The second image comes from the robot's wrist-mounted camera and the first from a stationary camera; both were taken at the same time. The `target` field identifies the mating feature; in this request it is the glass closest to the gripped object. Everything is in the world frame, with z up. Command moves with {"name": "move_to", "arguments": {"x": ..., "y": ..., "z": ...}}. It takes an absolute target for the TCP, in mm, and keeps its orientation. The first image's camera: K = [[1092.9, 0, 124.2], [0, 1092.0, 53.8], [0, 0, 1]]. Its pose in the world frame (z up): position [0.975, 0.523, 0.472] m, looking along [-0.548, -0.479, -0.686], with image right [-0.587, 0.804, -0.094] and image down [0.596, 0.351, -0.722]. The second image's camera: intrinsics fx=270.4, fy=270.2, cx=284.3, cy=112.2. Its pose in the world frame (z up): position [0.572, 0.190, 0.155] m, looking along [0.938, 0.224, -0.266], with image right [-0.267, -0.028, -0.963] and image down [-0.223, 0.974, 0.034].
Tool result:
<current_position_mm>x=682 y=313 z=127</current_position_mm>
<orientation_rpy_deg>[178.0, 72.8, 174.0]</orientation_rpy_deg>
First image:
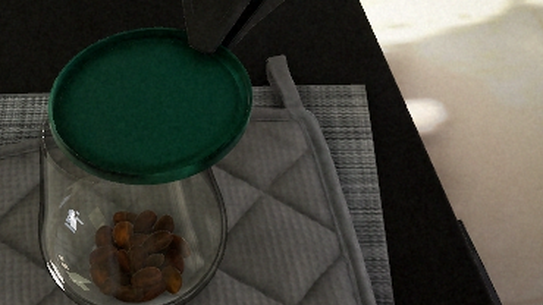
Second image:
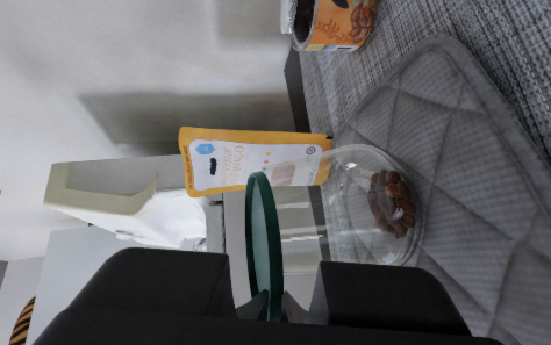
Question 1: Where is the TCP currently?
x=682 y=313 z=127
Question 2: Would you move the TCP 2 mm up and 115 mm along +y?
{"name": "move_to", "arguments": {"x": 682, "y": 428, "z": 129}}
